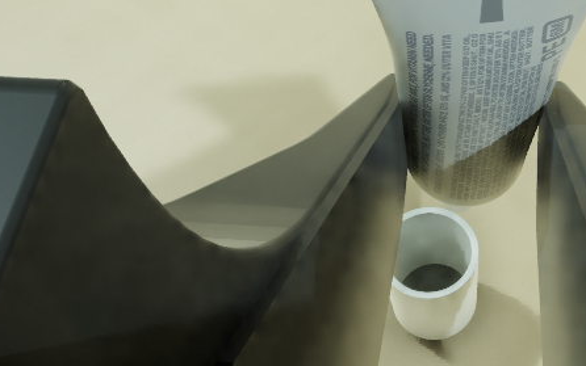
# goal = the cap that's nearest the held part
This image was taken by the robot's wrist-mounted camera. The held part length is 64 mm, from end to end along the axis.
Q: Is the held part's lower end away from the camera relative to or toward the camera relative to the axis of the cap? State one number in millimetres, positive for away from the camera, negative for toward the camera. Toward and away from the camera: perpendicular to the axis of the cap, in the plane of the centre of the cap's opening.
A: 2
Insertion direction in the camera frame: [0.03, 0.56, 0.83]
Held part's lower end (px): (458, 190)
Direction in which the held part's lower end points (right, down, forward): [-0.05, 0.44, 0.90]

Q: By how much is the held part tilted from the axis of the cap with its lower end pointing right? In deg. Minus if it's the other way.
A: -4

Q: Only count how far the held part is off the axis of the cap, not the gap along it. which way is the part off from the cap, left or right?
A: right

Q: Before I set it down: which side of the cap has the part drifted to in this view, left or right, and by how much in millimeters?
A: Right, 5 millimeters
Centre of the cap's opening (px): (428, 251)
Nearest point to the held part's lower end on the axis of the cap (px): (424, 207)
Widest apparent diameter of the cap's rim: 85 px
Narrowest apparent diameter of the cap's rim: 78 px

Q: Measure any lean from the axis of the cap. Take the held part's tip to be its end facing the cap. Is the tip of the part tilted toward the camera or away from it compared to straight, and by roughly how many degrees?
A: Away from the camera, 8°
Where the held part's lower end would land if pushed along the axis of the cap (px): (460, 235)
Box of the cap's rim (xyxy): [386, 213, 471, 291]
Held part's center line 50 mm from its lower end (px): (484, 32)
